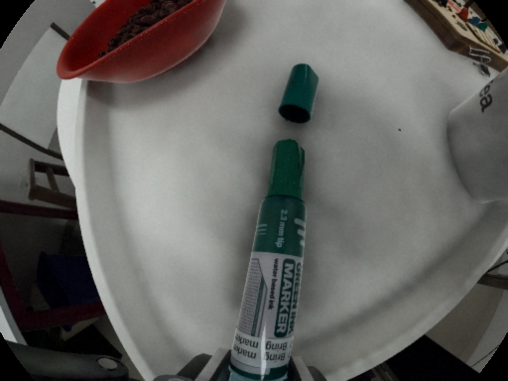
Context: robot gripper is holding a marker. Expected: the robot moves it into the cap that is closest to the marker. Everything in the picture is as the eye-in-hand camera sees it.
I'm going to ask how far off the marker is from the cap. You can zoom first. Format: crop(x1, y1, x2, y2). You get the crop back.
crop(200, 90, 380, 270)
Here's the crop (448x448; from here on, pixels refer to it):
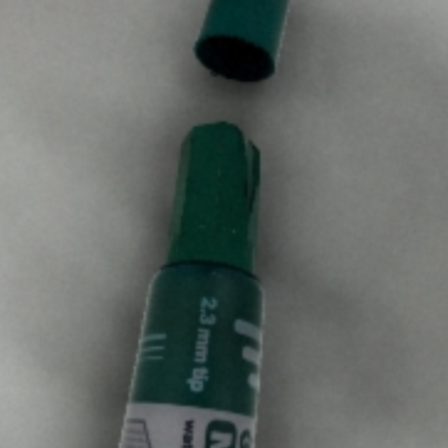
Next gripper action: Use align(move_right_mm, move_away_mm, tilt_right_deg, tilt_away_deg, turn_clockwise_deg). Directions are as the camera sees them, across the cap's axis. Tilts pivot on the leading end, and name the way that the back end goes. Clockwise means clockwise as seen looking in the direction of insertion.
align(-2.5, 0.1, -9, 16, 0)
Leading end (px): (221, 146)
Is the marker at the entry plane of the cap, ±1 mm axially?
No
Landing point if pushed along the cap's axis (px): (245, 62)
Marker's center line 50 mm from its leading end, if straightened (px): (143, 394)
